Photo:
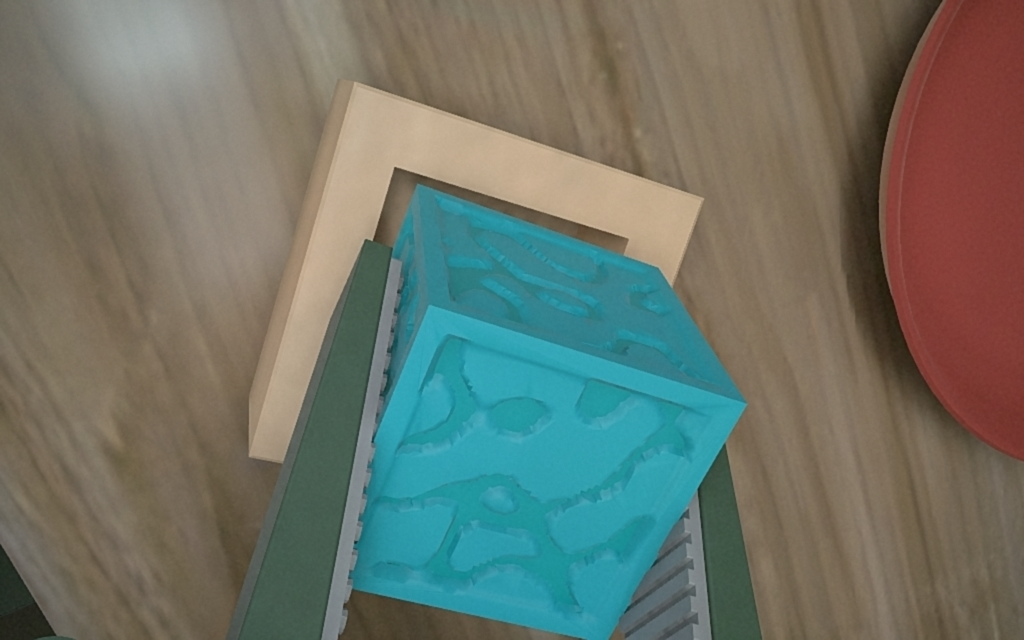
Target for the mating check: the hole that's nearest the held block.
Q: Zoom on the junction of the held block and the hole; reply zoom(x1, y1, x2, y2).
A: zoom(280, 70, 780, 570)
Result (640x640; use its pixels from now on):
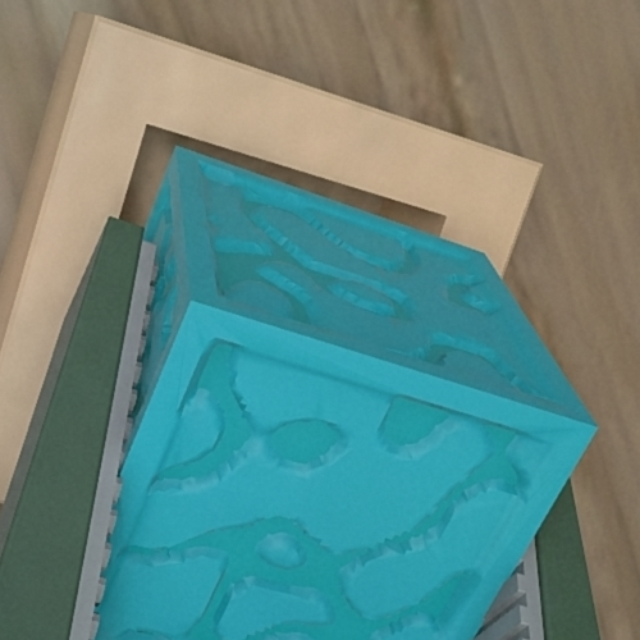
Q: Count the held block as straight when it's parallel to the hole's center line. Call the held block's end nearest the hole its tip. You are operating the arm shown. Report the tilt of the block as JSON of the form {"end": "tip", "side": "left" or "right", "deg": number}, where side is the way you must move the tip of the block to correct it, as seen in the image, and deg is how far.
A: {"end": "tip", "side": "left", "deg": 8}
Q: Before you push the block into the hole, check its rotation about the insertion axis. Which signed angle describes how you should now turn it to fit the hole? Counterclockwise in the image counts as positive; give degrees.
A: +2°
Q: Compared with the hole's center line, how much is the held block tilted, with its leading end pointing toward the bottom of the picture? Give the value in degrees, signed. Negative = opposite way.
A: -11
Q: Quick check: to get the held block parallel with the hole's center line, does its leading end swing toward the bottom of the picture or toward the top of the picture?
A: Down
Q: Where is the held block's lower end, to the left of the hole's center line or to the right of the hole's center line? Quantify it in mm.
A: 0 mm
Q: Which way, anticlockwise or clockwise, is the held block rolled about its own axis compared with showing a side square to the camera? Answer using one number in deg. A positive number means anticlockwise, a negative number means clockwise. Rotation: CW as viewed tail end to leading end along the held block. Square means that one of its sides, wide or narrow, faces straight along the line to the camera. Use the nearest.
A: -33
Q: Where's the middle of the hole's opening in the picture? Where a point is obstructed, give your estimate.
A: [254, 325]
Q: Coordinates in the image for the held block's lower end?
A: [273, 343]
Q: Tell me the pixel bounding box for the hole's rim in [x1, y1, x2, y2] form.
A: [53, 123, 446, 501]
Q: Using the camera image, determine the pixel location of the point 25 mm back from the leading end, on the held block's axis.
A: [292, 429]
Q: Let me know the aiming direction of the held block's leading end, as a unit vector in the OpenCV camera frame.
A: [-0.12, -0.45, 0.88]
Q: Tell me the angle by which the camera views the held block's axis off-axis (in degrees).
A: 29
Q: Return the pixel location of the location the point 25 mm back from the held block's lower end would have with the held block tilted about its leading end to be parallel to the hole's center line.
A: [318, 394]
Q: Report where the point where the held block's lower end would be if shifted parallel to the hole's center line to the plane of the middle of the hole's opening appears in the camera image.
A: [256, 324]
